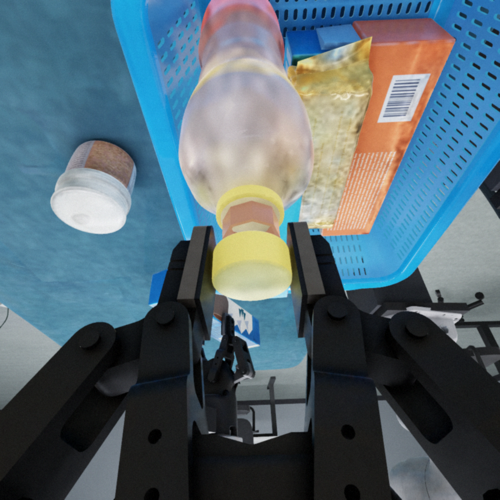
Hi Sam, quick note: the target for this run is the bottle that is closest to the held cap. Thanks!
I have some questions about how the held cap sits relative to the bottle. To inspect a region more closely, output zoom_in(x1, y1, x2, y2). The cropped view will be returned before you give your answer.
zoom_in(190, 170, 330, 310)
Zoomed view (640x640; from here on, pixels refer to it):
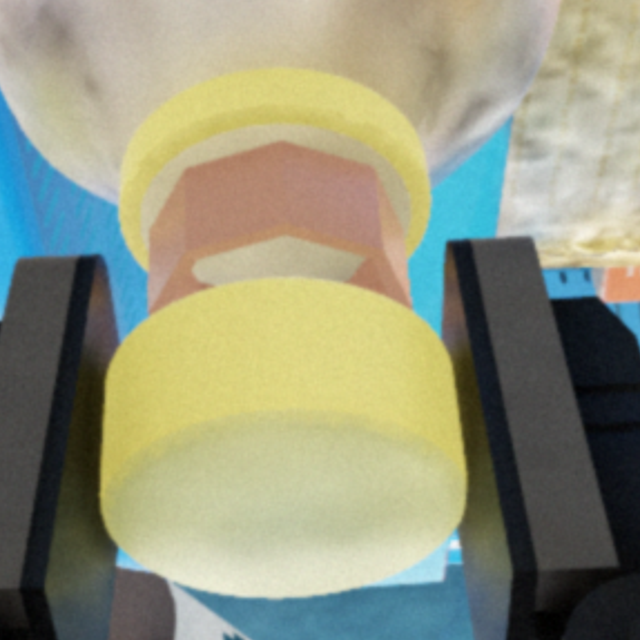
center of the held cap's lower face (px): [278, 379]
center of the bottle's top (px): [280, 312]
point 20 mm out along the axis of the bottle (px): [290, 502]
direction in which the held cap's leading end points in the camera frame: [-0.04, -0.81, 0.59]
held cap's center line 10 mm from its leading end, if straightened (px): [284, 480]
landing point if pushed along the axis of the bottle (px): [274, 288]
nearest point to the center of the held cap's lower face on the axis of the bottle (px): [285, 403]

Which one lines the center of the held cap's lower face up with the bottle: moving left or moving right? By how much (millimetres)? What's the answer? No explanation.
right, 0.4 mm

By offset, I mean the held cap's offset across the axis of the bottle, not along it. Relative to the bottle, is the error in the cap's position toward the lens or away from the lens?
Toward the lens

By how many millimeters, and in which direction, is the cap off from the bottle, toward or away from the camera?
3.6 mm toward the camera

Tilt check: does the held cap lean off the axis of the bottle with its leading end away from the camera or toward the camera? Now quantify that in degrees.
away, 0.4°
